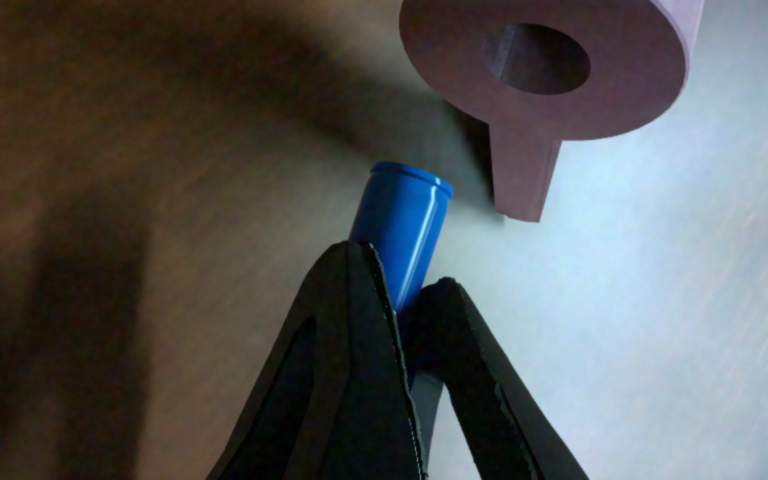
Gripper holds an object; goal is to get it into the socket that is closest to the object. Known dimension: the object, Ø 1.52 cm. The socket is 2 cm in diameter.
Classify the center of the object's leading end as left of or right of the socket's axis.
Left
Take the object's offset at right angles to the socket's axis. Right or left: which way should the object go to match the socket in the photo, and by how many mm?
Right, 14.1 mm
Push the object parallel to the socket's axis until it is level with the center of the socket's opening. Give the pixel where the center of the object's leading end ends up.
(457, 53)
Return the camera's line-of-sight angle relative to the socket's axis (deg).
53 deg
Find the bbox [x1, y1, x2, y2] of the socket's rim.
[481, 23, 590, 94]
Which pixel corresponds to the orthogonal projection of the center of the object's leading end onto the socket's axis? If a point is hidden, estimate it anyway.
(494, 193)
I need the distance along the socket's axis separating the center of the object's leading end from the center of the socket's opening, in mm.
27.8 mm
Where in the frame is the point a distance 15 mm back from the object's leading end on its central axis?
(386, 259)
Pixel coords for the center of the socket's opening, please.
(534, 61)
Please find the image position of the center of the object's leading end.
(412, 178)
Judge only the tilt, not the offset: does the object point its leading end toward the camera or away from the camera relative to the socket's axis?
Toward
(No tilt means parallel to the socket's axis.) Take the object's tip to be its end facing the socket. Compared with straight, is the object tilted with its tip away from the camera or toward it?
It's tilted with its tip toward the camera.
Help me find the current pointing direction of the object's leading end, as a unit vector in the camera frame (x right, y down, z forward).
[0.31, -0.94, 0.17]
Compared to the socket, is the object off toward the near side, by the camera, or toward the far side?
Toward the far side, 4.6 mm.
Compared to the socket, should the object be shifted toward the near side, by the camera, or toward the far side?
Toward the near side, 4.6 mm.
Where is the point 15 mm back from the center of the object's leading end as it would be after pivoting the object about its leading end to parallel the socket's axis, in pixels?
(385, 254)
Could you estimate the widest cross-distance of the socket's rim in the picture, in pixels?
111 px
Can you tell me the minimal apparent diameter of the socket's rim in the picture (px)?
68 px
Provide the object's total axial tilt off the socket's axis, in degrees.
10 deg
